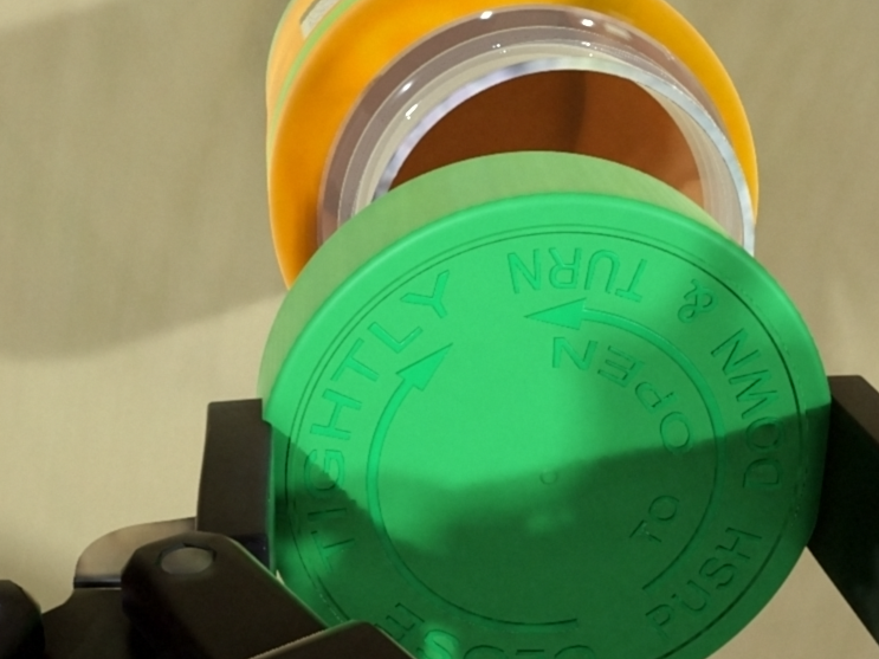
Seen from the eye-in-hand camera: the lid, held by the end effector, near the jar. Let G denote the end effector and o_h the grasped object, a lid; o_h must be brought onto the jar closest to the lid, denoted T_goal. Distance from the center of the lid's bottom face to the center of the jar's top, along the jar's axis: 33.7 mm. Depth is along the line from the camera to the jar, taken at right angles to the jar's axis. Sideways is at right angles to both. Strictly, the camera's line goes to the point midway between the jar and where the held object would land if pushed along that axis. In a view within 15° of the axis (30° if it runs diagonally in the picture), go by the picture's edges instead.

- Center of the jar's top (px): [559, 258]
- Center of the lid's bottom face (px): [520, 409]
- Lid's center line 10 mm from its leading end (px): [534, 443]
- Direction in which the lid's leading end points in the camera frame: [-0.06, -0.33, 0.94]
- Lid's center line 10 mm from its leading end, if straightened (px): [534, 441]
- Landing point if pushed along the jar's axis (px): [482, 325]
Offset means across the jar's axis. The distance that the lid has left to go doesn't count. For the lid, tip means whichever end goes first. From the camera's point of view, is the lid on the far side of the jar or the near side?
The far side
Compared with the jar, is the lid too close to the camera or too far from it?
Too far
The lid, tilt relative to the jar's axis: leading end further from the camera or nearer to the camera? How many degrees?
Nearer, 2 degrees
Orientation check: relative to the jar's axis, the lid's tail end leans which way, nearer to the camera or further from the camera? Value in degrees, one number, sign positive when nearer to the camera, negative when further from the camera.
-2
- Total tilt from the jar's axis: 2 degrees
